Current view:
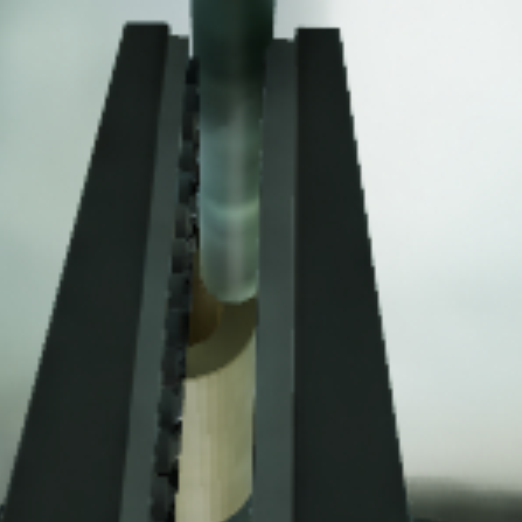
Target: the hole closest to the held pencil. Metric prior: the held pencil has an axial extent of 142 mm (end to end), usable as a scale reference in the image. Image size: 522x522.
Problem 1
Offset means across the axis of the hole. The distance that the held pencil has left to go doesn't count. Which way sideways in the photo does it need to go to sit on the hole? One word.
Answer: left

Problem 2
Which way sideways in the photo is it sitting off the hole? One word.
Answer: right

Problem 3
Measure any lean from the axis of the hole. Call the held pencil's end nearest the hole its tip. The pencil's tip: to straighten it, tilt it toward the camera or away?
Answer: Toward, by 9°.

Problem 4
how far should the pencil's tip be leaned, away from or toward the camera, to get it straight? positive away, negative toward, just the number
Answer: -9°

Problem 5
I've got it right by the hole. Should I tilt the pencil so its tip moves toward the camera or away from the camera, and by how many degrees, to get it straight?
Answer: Tip toward the camera, 9°

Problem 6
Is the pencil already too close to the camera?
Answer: No
